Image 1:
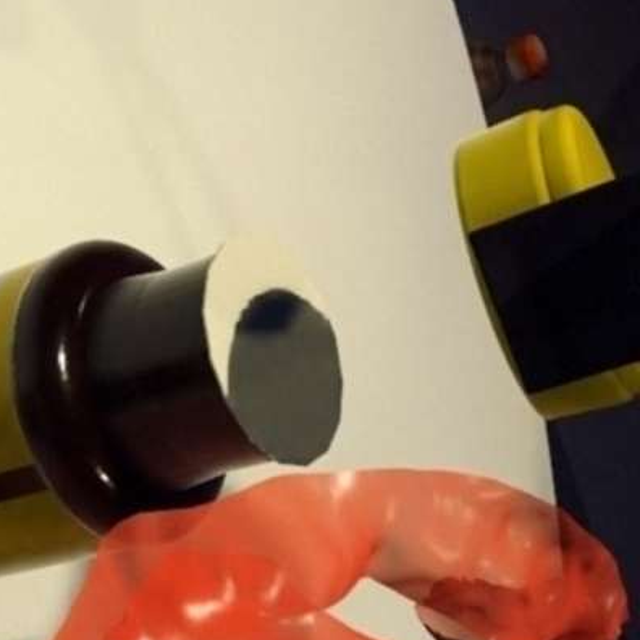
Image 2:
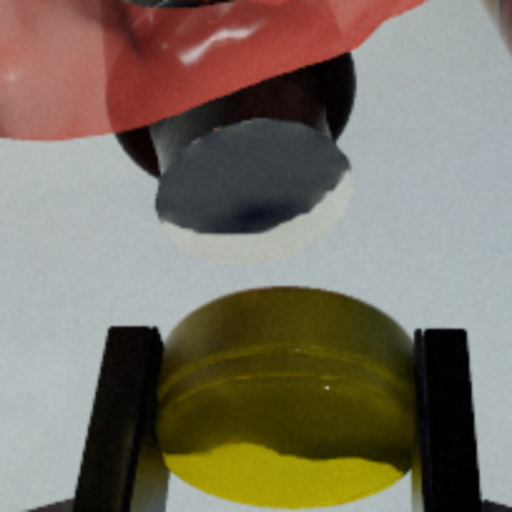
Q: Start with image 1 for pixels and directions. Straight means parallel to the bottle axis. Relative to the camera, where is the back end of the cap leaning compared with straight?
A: Away from the camera
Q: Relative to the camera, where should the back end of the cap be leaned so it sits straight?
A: Toward the camera
